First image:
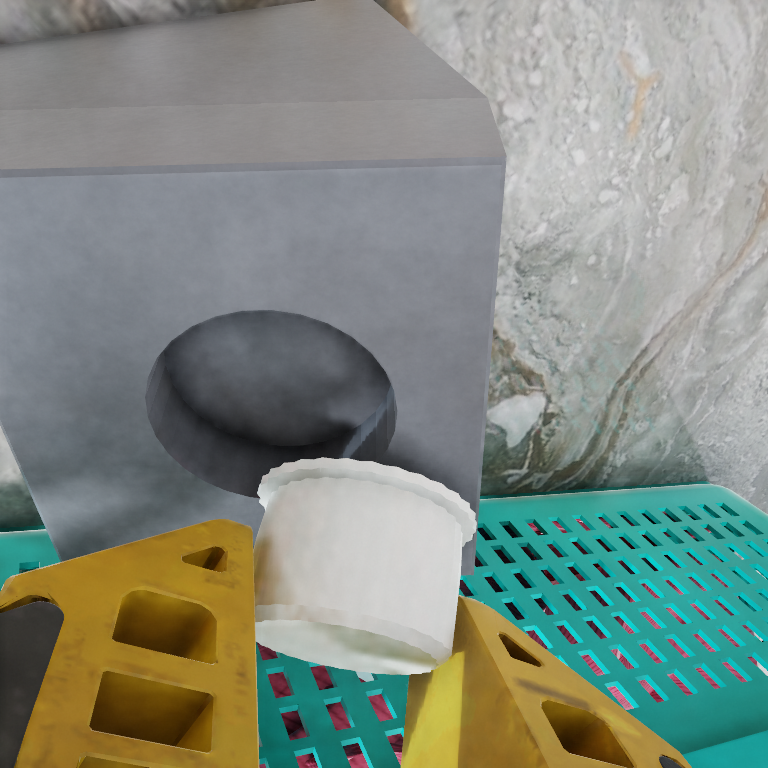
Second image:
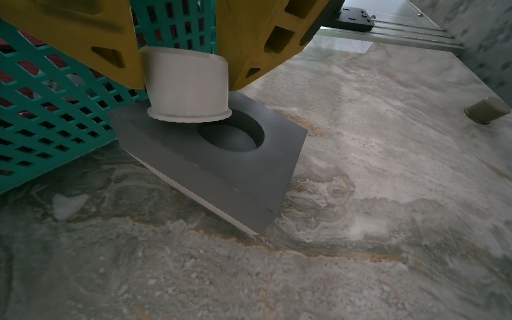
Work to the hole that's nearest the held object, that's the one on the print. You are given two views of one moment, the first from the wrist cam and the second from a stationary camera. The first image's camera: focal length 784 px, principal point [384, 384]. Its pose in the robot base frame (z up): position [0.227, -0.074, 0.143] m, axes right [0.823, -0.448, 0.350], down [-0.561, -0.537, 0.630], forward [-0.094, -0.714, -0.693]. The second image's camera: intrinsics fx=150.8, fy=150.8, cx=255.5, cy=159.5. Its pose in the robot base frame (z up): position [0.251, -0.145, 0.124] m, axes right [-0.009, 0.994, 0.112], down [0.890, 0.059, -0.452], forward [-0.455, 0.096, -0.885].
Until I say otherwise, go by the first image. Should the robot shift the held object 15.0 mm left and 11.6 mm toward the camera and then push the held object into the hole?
Not yet. Swing the held object's back end 8° right and 21° toward the camera, pivoting on its leading end. Then make that move, and push it straight in.
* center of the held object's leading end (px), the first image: [367, 507]
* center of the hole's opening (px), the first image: [272, 414]
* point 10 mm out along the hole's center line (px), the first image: [265, 462]
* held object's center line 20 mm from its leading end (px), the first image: [342, 642]
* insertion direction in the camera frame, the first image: [-0.01, -0.63, 0.78]
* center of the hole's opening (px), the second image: [232, 126]
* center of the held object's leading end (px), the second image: [193, 112]
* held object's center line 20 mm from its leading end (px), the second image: [186, 56]
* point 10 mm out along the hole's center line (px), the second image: [236, 109]
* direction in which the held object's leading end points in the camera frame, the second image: [-0.08, 0.87, 0.48]
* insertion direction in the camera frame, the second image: [-0.32, 0.65, 0.69]
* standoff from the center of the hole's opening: 6.5 mm
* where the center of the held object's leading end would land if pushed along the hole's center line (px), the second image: [192, 124]
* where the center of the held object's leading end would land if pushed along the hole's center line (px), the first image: [367, 476]
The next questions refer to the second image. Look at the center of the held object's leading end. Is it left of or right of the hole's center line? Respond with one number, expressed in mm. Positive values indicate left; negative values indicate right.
18.3
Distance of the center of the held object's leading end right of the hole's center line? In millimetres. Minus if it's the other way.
-18.3
